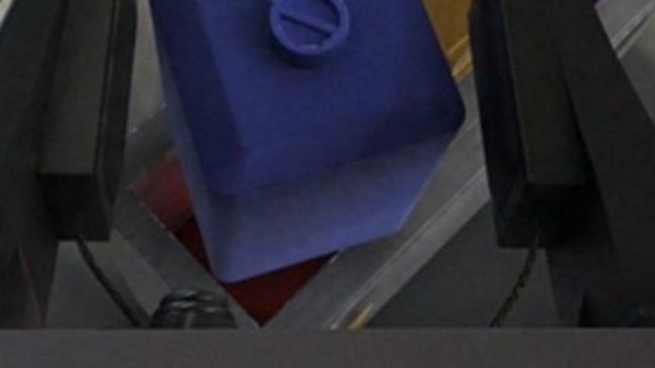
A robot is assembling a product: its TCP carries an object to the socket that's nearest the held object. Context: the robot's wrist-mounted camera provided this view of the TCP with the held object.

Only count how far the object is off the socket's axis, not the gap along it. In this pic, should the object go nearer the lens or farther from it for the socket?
Nearer
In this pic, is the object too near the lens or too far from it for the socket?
Too far
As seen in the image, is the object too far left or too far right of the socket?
Too far right
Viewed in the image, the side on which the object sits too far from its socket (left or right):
Right
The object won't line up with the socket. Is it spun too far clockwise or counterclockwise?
It's spun 26° too far clockwise.
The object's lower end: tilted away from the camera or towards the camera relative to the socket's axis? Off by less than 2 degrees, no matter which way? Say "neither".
neither
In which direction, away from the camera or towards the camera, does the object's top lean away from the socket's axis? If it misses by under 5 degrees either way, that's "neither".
neither
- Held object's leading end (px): [284, 170]
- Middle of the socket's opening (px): [266, 188]
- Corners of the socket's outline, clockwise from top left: [127, 188], [272, 61], [404, 189], [259, 328]
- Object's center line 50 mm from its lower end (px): [297, 86]
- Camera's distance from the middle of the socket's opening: 24.5 cm
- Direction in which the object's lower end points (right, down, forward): [-0.04, 0.36, 0.93]
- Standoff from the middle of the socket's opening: 10 mm
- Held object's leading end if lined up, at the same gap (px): [267, 176]
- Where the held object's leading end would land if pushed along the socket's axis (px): [282, 182]
